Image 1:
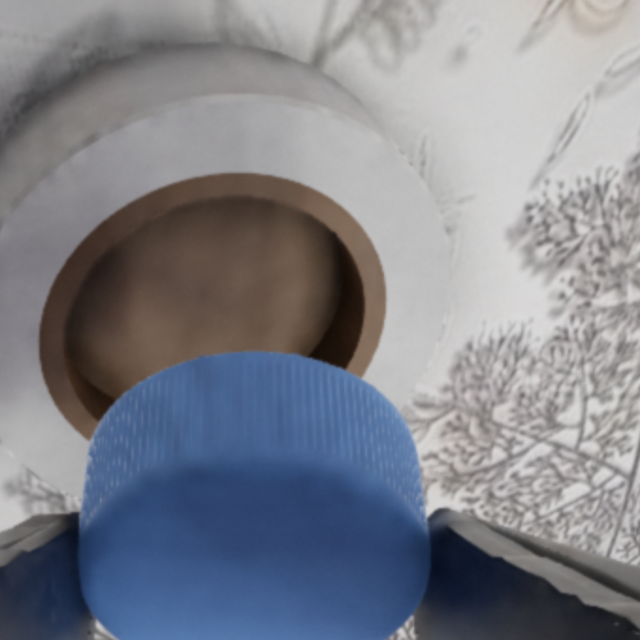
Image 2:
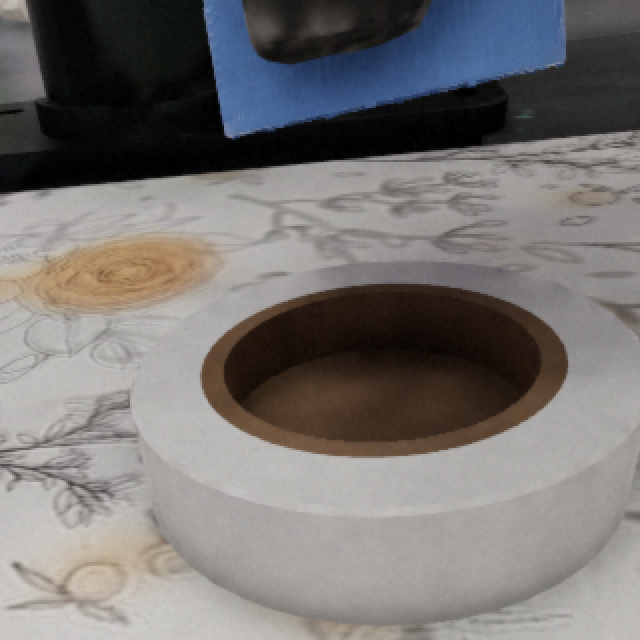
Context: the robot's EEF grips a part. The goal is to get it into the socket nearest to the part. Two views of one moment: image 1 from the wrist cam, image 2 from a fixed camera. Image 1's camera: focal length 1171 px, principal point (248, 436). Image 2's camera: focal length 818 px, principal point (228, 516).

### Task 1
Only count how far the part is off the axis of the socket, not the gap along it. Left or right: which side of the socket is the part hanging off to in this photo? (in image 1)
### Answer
left
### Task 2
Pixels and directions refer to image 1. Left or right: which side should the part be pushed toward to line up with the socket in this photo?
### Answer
right
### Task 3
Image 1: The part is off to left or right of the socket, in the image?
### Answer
Left
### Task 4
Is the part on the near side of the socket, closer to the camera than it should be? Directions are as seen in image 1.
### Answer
Yes
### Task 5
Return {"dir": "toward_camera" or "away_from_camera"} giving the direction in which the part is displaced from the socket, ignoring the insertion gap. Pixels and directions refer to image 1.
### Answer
{"dir": "toward_camera"}
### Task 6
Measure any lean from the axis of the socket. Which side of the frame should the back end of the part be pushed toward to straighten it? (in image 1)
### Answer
Right
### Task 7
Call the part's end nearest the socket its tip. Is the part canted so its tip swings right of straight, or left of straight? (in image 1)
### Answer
Right
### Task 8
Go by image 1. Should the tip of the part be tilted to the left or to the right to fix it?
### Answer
The tip should be tilted to the left.
